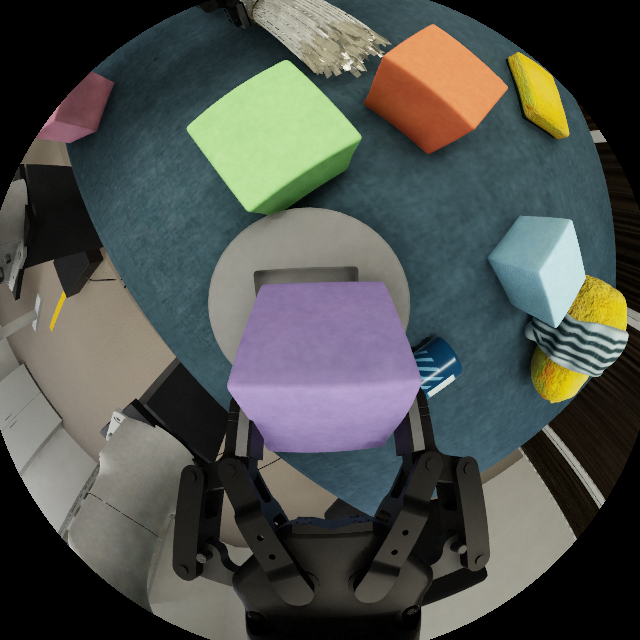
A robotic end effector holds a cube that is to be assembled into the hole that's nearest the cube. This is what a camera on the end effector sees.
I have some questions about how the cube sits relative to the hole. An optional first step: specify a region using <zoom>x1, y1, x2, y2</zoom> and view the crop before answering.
<zoom>190, 230, 440, 480</zoom>
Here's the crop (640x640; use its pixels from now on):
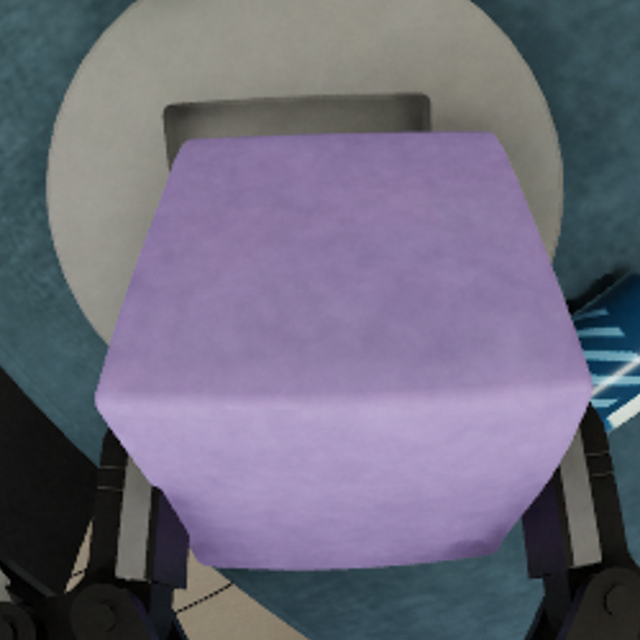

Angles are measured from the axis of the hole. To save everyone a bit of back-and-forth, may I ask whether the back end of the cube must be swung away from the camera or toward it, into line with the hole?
Toward

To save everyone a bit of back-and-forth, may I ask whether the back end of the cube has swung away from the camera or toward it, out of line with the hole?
Away

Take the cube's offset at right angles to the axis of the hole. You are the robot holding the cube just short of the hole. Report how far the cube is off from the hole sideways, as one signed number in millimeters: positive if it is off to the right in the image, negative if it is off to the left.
+10.7 mm

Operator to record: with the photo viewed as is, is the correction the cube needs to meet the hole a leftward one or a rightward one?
Leftward

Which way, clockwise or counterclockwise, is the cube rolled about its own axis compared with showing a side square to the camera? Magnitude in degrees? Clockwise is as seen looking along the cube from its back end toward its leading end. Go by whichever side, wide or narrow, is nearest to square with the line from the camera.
0 degrees

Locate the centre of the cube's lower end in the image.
(342, 249)

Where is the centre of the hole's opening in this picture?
(301, 224)

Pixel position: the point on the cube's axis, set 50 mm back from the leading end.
(347, 419)

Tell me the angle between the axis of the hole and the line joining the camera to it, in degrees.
21 degrees

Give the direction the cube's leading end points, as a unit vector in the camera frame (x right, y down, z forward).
[-0.01, -0.64, 0.77]

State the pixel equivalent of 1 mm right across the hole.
3.6

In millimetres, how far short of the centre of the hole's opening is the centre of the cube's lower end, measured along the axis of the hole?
17.8 mm

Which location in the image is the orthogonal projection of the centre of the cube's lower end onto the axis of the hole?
(299, 250)

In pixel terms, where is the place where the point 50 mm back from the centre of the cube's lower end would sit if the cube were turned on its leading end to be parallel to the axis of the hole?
(350, 362)

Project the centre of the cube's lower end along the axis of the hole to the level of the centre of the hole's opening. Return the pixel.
(340, 224)
